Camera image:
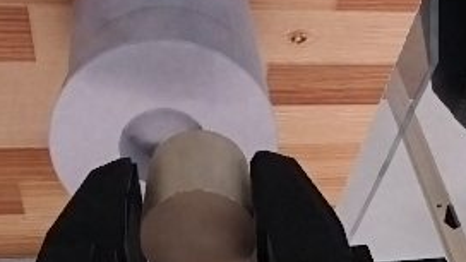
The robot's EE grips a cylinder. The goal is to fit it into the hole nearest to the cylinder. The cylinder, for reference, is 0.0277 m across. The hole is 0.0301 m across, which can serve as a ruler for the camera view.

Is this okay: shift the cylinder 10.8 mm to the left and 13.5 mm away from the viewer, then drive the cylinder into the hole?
Yes. It's already straight, so go ahead.
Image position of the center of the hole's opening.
(163, 148)
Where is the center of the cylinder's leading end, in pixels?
(198, 173)
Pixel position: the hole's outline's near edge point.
(164, 107)
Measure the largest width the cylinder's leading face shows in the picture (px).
101
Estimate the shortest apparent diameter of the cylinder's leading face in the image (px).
86
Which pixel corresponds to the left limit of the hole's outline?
(118, 146)
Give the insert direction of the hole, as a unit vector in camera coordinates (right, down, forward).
[-0.03, -0.50, 0.87]
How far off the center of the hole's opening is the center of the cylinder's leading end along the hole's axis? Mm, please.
36.9 mm
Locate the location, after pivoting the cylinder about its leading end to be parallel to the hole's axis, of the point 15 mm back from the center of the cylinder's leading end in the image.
(199, 204)
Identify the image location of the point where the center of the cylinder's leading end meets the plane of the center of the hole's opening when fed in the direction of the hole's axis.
(197, 113)
